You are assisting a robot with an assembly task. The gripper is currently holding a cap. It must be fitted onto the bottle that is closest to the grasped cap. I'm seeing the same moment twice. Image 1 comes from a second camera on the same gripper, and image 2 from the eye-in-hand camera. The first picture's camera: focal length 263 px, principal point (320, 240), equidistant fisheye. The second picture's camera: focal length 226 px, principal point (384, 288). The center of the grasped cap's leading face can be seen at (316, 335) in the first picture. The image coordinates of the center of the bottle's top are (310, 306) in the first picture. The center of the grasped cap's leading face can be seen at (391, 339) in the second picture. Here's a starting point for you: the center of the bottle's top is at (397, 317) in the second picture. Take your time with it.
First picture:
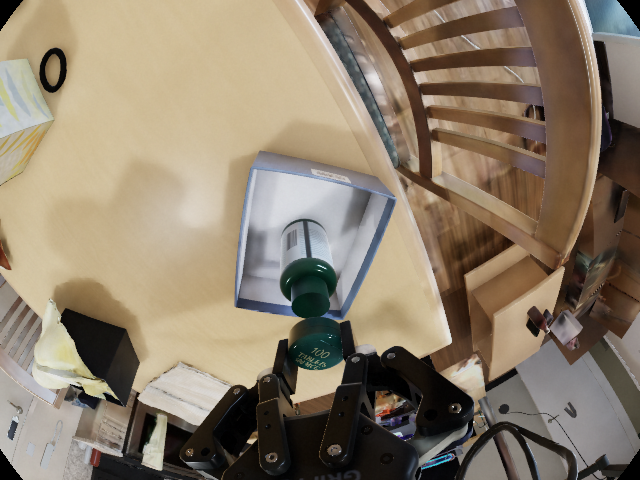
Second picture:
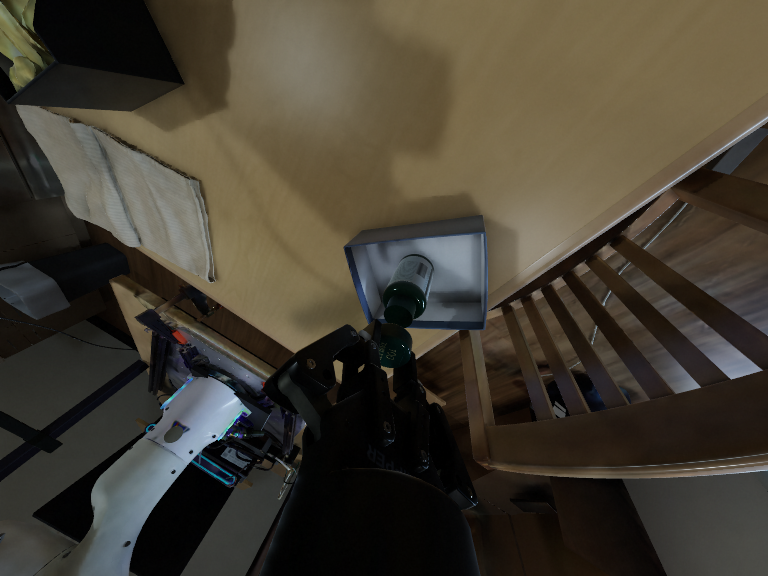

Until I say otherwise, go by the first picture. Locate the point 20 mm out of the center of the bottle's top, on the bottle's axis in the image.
(312, 325)

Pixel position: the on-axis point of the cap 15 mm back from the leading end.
(318, 352)

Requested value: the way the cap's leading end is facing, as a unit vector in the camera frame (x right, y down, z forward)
[-0.09, -0.46, 0.89]

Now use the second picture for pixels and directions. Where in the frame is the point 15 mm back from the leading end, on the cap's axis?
(388, 351)

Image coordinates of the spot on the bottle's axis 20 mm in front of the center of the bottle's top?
(392, 330)

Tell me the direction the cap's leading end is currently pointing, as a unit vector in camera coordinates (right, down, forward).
[0.22, -0.51, 0.83]

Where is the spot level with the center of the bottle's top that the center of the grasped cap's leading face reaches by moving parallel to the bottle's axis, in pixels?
(399, 318)

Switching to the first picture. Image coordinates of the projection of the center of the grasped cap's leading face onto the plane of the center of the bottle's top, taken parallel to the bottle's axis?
(312, 305)

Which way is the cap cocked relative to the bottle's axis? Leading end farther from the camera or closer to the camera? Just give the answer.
Farther
